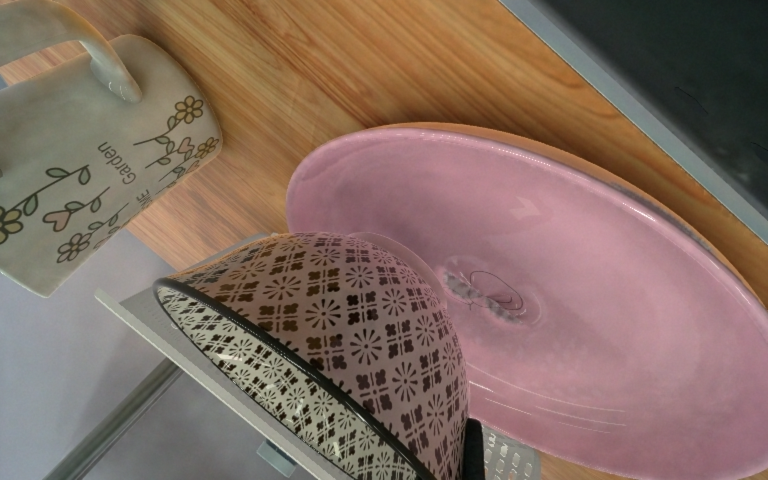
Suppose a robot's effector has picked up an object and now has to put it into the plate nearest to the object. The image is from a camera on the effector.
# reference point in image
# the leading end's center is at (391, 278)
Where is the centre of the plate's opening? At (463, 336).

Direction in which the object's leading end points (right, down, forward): [0.53, -0.64, 0.55]
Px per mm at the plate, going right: 2.4
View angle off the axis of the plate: 65°
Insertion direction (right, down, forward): [0.54, -0.67, 0.51]
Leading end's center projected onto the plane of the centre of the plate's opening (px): (396, 272)

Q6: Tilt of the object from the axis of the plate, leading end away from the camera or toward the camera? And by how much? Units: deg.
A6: Away, 3°

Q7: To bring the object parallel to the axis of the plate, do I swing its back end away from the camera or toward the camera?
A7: Away

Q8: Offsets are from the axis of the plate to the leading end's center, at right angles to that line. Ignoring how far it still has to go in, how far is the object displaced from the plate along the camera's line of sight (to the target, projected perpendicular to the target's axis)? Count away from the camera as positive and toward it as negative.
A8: -15.2 mm

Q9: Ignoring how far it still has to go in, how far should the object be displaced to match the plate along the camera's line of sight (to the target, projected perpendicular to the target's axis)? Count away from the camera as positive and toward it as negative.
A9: +15.2 mm
